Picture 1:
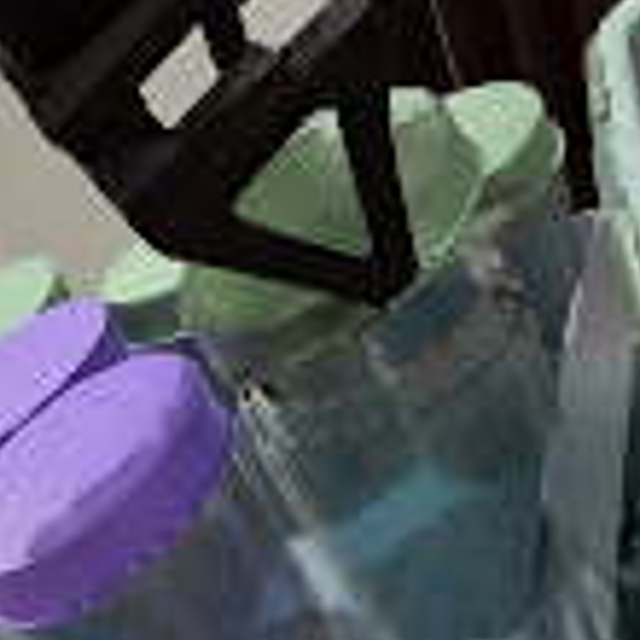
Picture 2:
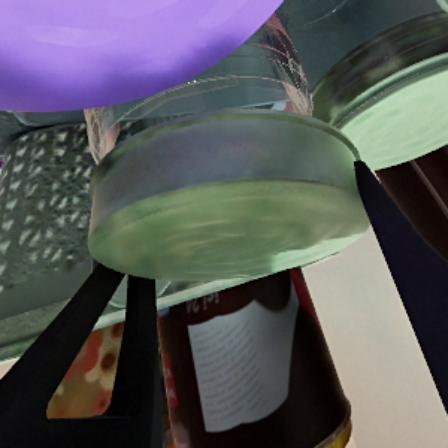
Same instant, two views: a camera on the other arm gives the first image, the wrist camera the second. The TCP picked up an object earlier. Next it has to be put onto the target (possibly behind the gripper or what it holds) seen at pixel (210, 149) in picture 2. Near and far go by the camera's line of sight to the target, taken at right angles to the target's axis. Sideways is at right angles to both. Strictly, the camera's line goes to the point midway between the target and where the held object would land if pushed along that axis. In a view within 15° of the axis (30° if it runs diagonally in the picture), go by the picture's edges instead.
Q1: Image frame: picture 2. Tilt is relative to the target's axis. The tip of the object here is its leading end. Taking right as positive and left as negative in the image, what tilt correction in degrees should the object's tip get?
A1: -8°
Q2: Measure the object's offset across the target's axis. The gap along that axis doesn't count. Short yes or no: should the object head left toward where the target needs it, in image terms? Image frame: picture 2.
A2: Yes
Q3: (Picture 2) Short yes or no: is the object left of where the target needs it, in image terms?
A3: No
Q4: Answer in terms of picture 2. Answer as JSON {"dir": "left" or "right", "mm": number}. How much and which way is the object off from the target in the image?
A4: {"dir": "right", "mm": 1.6}
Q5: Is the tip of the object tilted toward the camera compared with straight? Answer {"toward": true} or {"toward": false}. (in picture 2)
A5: {"toward": false}
